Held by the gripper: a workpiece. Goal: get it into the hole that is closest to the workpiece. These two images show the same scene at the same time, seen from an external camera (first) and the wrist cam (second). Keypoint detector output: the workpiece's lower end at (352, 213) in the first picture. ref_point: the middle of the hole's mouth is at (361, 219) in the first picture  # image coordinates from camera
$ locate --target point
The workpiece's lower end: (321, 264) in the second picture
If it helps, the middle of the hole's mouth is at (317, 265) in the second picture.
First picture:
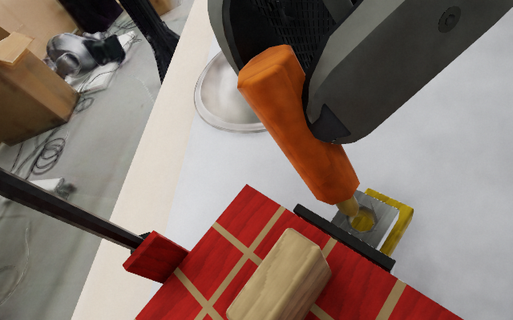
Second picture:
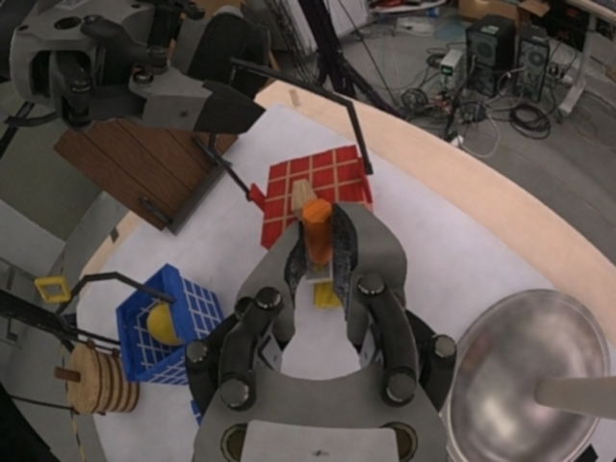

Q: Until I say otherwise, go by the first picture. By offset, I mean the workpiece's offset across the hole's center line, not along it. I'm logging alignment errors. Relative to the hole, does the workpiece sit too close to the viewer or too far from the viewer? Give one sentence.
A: It sits too far from the viewer.
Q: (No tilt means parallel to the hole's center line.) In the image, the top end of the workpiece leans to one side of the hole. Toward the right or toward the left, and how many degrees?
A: Toward the left, 13°
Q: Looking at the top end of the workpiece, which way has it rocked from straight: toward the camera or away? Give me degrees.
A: Away from the camera, 9°
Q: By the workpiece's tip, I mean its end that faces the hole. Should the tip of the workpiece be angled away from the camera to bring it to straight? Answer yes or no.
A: yes
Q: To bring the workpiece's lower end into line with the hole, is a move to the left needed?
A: No
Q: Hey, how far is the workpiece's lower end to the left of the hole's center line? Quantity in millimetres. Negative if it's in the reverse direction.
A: 2
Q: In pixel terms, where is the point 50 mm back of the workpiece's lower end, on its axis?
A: (281, 96)
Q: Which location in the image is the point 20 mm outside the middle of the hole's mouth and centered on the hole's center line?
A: (359, 190)
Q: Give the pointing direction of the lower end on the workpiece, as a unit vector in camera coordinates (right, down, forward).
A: [0.52, 0.63, 0.57]
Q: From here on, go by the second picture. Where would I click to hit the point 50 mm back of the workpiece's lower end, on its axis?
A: (317, 220)
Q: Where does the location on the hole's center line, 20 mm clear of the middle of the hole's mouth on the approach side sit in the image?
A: (306, 252)
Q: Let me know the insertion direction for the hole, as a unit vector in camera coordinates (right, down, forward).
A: [0.35, 0.47, 0.81]
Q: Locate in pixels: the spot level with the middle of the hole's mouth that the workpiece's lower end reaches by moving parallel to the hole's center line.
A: (322, 264)
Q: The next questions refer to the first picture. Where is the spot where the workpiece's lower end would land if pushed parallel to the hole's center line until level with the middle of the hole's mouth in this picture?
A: (353, 214)
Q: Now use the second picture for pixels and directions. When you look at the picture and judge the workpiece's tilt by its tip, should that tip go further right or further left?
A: The tip should go further right.
